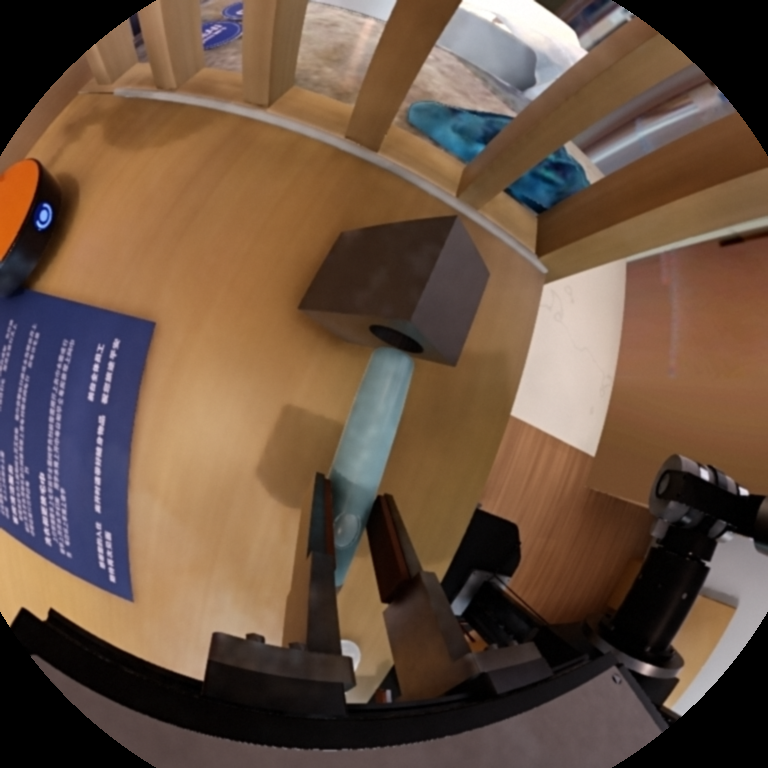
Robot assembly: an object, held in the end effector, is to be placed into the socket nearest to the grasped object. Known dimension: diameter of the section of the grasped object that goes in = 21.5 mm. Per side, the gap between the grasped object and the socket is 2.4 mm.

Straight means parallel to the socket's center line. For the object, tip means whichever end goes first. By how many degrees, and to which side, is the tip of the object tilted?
6° to the left

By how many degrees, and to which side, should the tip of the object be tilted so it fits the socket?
6° to the right

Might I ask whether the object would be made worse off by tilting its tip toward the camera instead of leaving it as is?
No

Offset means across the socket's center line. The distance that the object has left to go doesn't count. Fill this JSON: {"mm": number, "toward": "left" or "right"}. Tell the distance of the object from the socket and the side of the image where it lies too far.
{"mm": 2, "toward": "right"}

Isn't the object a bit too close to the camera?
No

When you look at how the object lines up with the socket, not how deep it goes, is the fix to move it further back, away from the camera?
No
